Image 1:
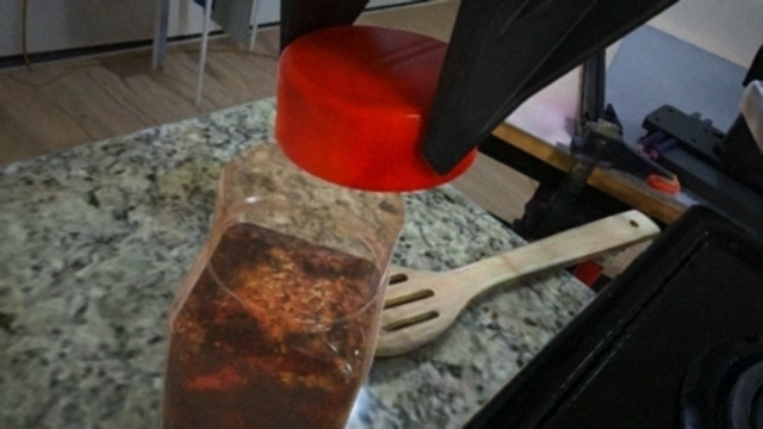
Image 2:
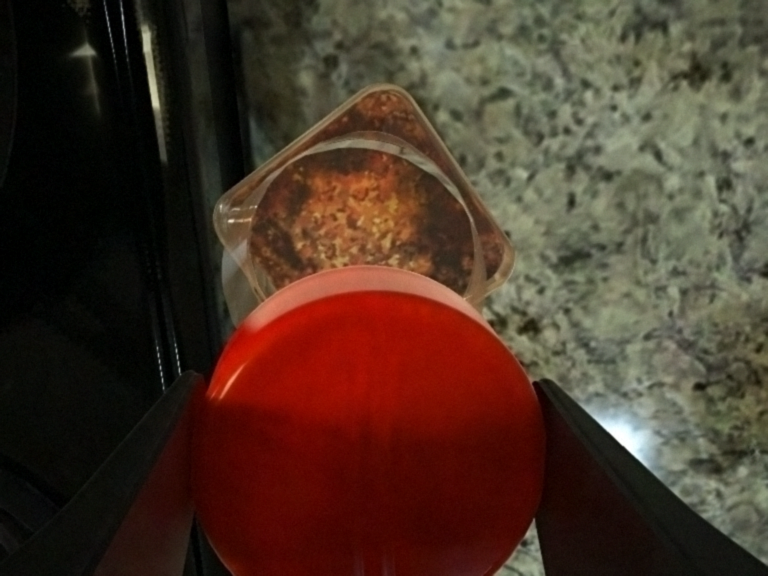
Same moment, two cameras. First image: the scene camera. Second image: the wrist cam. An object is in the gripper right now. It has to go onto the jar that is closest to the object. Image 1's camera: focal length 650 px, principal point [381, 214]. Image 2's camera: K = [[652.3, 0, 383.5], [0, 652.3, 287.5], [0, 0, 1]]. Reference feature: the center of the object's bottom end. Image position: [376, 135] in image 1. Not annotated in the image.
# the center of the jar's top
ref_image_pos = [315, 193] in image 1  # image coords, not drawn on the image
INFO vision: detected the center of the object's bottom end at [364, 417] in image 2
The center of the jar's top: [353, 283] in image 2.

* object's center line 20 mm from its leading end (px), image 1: [384, 70]
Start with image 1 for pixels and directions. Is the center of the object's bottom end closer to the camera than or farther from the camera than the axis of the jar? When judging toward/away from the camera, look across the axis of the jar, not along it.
farther
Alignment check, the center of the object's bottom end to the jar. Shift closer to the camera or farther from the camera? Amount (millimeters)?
closer, 19 mm
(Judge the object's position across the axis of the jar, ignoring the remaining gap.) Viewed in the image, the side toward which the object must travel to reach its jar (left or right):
Left
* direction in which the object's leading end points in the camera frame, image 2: [-0.10, -0.19, 0.98]
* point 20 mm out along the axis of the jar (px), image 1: [332, 131]
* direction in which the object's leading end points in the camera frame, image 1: [-0.11, 0.80, 0.59]
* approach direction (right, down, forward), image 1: [-0.27, 0.75, 0.60]
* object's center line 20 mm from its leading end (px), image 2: [373, 466]
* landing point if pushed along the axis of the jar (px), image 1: [366, 167]
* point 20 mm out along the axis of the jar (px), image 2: [342, 317]
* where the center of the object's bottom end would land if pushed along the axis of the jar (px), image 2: [368, 390]
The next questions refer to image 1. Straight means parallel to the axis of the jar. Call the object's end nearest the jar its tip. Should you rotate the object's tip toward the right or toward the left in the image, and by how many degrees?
Toward the left, 10°
